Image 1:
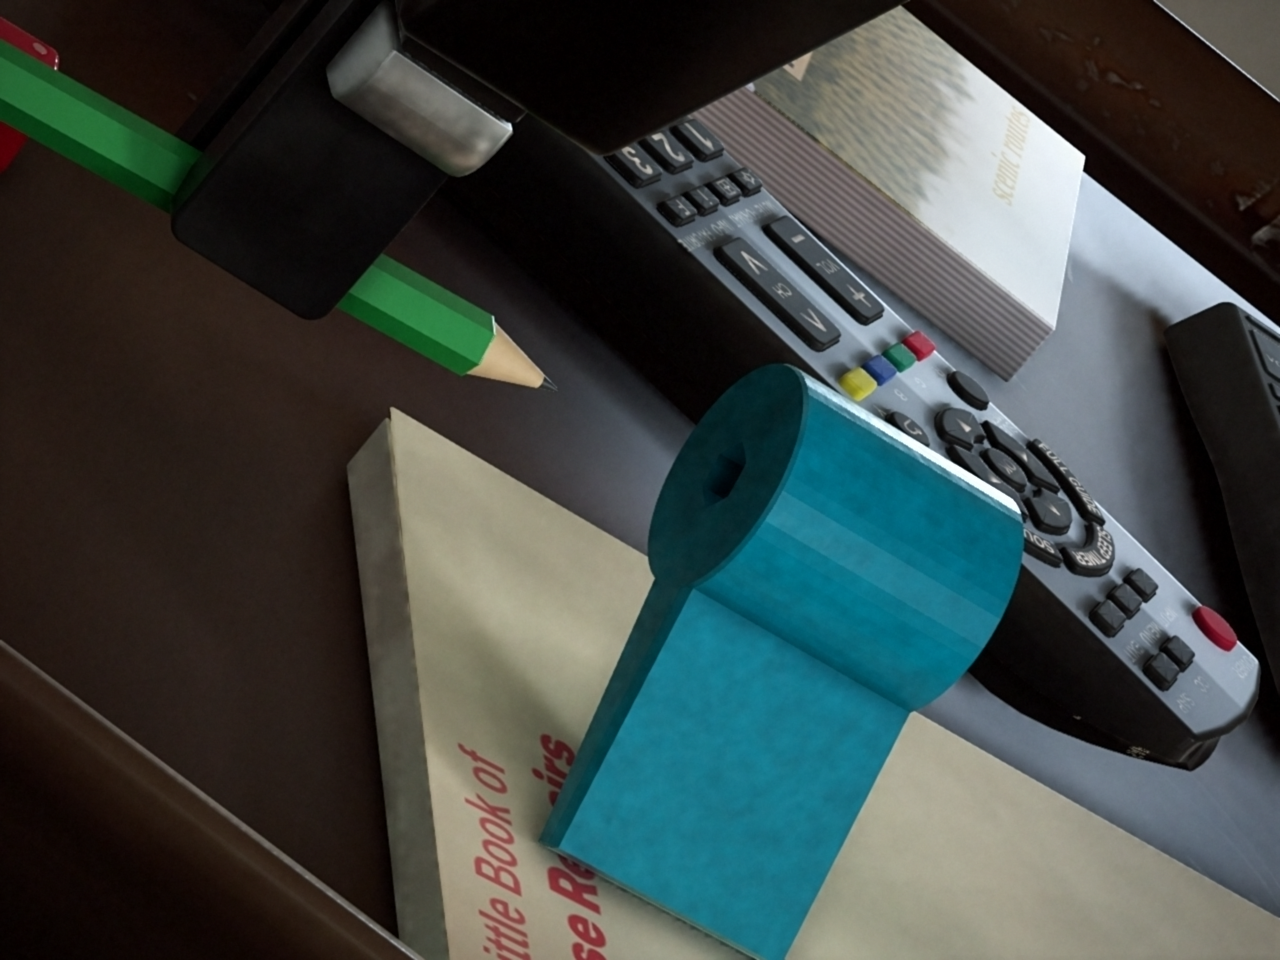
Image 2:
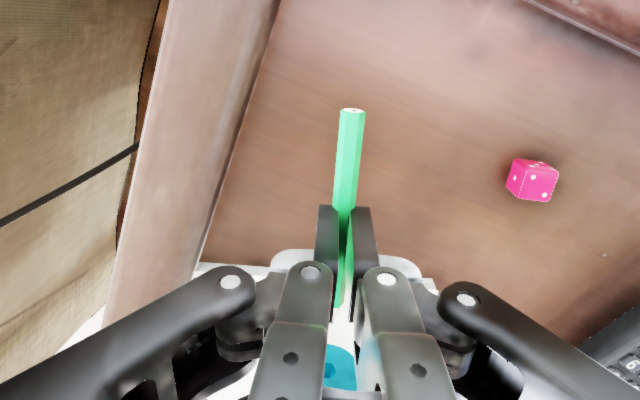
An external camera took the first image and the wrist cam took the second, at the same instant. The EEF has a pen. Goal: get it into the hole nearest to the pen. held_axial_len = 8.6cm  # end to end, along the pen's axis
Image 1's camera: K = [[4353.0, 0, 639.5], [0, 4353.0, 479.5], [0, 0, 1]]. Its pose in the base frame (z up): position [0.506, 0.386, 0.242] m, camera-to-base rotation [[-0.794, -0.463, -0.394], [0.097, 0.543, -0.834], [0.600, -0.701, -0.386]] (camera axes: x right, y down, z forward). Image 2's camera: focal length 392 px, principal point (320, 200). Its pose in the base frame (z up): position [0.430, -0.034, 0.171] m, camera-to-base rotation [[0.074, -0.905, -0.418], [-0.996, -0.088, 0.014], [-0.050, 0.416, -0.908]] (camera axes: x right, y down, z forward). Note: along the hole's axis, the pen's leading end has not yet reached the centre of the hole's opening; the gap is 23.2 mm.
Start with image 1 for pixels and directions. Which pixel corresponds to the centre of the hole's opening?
(724, 474)

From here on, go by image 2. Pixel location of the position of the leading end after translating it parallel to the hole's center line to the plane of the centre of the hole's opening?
(326, 367)

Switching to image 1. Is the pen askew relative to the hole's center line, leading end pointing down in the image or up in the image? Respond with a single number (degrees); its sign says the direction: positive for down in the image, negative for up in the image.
-1

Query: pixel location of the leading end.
(557, 390)

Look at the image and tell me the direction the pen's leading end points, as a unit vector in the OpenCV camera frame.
[0.80, 0.45, 0.39]

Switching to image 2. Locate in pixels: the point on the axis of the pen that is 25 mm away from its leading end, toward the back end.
(336, 272)

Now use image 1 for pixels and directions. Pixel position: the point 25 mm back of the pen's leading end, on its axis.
(378, 290)

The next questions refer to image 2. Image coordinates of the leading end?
(331, 325)

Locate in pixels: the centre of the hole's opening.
(326, 370)

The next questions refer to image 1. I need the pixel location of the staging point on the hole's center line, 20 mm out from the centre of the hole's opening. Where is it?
(588, 394)

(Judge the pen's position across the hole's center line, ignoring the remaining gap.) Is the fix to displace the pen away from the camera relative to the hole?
No

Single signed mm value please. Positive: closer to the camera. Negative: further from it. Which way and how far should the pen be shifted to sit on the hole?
0.9

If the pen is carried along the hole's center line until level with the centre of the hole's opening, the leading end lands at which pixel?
(715, 483)

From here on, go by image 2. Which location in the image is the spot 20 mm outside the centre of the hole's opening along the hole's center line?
(330, 334)
